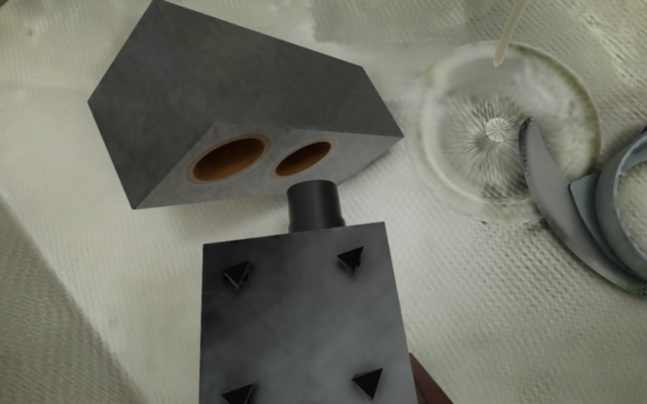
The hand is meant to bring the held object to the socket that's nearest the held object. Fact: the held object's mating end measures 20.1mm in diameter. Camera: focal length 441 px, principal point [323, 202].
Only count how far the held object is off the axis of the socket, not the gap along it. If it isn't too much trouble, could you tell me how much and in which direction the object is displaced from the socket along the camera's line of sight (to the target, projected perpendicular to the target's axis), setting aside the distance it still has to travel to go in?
5 mm toward the camera
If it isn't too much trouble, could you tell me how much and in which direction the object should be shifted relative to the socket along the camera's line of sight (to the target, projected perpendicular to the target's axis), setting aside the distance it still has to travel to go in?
5 mm away from the camera
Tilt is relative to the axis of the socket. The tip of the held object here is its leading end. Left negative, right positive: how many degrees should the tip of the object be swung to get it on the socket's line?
-20.3°
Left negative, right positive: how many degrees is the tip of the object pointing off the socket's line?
20.3°
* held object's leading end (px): [311, 187]
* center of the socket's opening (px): [303, 159]
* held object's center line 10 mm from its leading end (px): [315, 216]
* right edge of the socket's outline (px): [330, 144]
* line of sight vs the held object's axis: 73.4°
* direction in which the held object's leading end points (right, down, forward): [-0.12, -0.96, 0.25]
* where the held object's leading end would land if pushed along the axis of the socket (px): [296, 158]
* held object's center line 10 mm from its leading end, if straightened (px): [325, 213]
